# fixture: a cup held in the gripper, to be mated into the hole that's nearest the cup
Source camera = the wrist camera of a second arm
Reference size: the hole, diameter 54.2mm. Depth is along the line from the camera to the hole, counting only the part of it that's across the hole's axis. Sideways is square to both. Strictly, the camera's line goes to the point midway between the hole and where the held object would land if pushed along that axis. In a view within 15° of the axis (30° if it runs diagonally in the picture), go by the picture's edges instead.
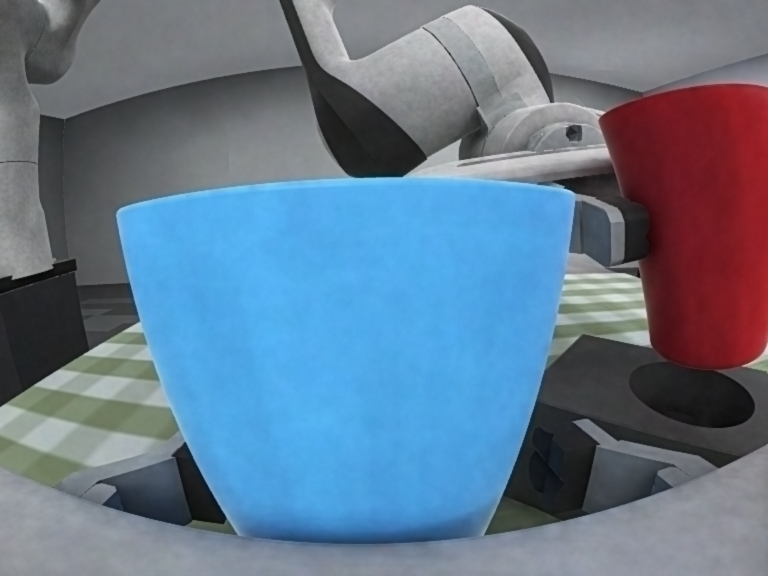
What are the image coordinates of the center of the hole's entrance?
(692, 390)

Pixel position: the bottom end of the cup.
(708, 342)

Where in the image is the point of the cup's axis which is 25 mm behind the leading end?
(710, 274)

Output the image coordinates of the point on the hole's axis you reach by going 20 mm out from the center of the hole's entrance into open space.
(705, 339)

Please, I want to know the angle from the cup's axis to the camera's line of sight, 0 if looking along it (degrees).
67

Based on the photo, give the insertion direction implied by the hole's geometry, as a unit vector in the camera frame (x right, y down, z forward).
[0.03, 0.98, 0.22]

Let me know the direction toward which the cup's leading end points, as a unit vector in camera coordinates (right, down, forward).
[0.21, 0.96, 0.17]

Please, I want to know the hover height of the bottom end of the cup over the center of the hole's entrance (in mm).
18.4

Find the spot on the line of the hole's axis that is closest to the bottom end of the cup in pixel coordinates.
(704, 343)

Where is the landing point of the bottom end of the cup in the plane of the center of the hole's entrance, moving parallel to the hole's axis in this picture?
(697, 389)

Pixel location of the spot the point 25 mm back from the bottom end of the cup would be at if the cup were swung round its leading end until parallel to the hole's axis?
(719, 274)

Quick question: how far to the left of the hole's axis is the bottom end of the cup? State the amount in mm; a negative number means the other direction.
-1.6

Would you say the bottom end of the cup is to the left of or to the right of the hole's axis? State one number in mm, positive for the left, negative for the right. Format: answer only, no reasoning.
-1.6

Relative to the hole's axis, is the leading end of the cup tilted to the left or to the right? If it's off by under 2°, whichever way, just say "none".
Right

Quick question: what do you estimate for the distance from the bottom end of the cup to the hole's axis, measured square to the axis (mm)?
2.4
